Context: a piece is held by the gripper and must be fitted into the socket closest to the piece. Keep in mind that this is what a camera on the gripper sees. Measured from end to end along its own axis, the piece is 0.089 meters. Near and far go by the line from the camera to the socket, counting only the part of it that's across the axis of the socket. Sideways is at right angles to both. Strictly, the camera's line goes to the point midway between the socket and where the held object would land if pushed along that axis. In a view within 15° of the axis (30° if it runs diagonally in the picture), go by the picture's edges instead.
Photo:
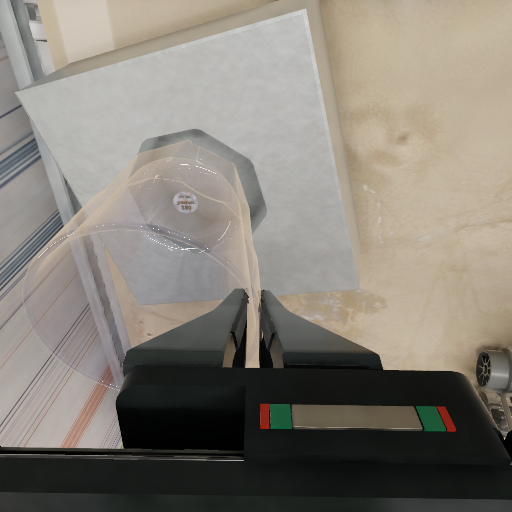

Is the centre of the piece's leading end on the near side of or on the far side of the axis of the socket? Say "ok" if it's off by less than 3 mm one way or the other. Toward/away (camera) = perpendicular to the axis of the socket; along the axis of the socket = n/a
ok

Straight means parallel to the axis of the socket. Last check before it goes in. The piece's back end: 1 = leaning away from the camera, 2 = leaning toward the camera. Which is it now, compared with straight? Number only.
2

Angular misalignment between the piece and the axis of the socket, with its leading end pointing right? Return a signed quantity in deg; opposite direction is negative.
-7

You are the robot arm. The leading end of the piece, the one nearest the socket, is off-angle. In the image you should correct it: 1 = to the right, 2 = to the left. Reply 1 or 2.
1
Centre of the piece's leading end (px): (186, 199)
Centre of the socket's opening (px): (196, 197)
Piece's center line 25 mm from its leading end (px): (177, 225)
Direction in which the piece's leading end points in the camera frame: [0.04, -0.59, 0.80]
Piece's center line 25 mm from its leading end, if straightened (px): (169, 226)
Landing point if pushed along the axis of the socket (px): (191, 191)
